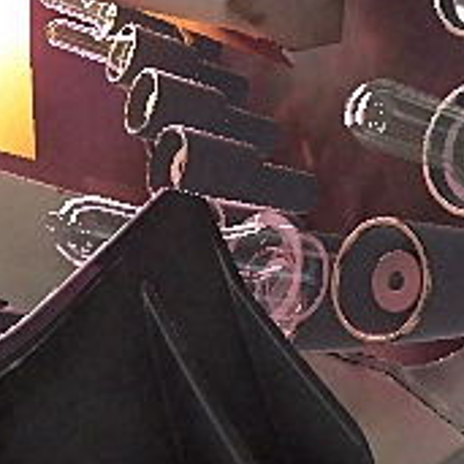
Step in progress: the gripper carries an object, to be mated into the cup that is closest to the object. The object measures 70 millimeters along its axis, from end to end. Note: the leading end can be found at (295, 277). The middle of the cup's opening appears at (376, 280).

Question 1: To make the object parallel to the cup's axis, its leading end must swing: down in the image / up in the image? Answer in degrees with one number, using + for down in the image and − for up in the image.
-4

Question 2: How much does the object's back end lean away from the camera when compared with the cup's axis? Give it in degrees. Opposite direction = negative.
-1
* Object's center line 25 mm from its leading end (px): (220, 263)
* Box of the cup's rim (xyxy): [336, 225, 422, 336]

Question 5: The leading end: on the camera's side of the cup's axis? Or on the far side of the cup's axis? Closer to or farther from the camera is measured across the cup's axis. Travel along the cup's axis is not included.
Far side

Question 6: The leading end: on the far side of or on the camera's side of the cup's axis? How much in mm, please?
4.2 mm to the far side
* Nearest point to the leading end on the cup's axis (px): (305, 276)
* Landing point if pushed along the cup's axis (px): (366, 281)
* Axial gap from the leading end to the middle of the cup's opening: 28.6 mm
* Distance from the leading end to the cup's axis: 4.2 mm
